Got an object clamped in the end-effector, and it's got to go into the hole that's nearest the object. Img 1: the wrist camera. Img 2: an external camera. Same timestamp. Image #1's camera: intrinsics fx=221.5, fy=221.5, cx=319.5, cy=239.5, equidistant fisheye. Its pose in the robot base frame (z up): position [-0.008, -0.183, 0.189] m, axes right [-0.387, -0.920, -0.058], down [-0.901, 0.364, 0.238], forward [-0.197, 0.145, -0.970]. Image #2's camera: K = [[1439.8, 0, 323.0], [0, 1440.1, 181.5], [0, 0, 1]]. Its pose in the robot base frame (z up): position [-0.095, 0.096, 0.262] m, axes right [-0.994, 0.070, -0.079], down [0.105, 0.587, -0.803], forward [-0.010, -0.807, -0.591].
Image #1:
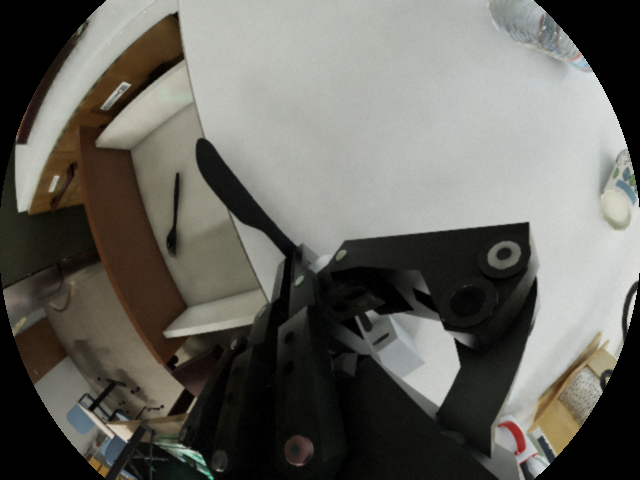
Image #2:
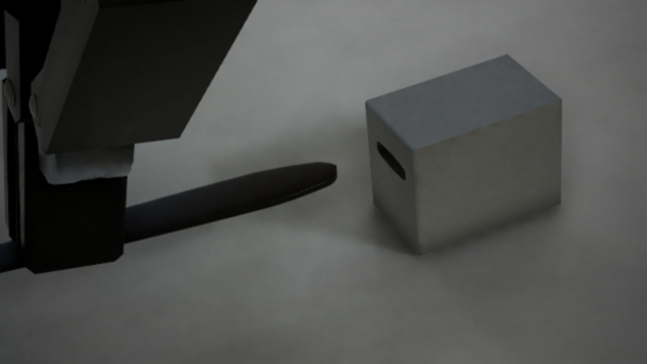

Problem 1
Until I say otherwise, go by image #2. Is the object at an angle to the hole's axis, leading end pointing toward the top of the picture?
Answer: No

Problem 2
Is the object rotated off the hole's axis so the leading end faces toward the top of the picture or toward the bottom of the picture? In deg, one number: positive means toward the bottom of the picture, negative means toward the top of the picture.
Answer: 4

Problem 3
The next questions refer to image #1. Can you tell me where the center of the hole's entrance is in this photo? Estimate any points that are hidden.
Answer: (380, 339)

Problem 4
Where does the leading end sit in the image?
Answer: (370, 330)

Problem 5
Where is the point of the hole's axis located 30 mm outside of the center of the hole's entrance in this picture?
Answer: (353, 315)

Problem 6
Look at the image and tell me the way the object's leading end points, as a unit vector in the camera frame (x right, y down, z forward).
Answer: [0.67, 0.72, 0.19]

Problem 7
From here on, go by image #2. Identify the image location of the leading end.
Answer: (336, 169)

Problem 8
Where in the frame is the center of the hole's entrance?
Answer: (391, 160)

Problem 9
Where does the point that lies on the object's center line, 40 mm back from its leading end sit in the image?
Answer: (170, 214)

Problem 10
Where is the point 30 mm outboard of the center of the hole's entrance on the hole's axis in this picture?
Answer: (273, 201)

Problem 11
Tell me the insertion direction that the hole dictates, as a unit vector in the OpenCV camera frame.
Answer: [0.90, -0.31, 0.30]

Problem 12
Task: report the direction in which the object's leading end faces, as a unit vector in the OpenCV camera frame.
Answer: [0.92, -0.25, 0.30]

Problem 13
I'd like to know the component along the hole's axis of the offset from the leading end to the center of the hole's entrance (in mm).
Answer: 13.6 mm

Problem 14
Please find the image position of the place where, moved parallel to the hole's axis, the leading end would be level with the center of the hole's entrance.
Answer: (389, 151)

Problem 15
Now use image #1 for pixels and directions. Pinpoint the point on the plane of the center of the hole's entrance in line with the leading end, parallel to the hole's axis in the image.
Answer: (382, 340)
